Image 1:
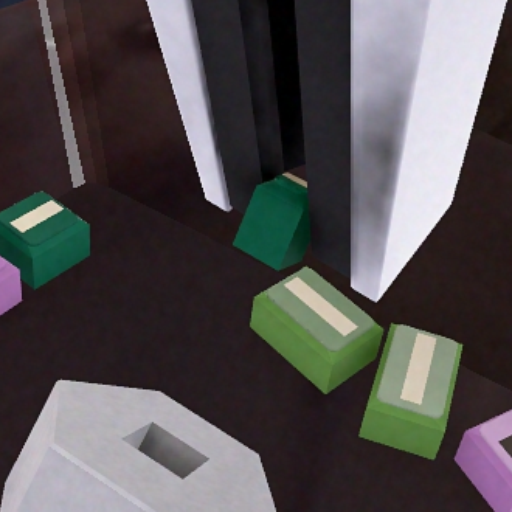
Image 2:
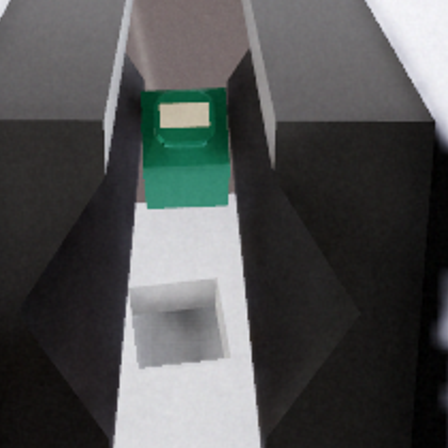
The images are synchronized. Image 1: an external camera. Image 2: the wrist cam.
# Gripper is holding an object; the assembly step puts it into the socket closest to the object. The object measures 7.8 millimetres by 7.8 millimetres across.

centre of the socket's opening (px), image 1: (166, 449)
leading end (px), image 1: (267, 253)
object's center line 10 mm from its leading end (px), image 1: (293, 191)
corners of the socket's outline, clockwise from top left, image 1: (121, 438), (152, 421), (209, 459), (182, 479)
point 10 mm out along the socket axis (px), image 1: (196, 392)
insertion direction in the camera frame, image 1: [-0.47, 0.88, 0.12]
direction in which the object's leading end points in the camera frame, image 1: [-0.38, 0.89, 0.27]
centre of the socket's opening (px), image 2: (178, 322)
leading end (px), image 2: (185, 170)
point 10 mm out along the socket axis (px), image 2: (179, 280)
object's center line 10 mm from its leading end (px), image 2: (184, 124)
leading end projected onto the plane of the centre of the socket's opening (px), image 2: (181, 334)
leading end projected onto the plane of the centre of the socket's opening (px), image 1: (162, 452)
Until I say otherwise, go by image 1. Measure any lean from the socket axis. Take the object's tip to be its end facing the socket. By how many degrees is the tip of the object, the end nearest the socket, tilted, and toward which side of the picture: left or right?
5° to the right
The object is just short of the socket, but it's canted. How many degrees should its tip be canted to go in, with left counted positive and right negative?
+5°
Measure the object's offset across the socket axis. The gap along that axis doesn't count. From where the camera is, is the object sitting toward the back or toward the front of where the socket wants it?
front
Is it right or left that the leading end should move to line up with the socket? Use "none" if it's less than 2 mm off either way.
none
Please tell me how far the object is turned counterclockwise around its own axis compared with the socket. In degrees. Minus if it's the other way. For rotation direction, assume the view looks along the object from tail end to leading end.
-5
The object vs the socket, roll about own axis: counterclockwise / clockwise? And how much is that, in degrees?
5° clockwise
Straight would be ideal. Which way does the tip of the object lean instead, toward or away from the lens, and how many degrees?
Away from the lens, 9°
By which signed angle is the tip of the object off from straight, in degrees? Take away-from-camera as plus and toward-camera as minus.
+9°
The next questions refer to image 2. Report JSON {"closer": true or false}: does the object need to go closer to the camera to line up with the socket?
{"closer": false}
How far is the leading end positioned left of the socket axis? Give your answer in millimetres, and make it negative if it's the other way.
-0.3
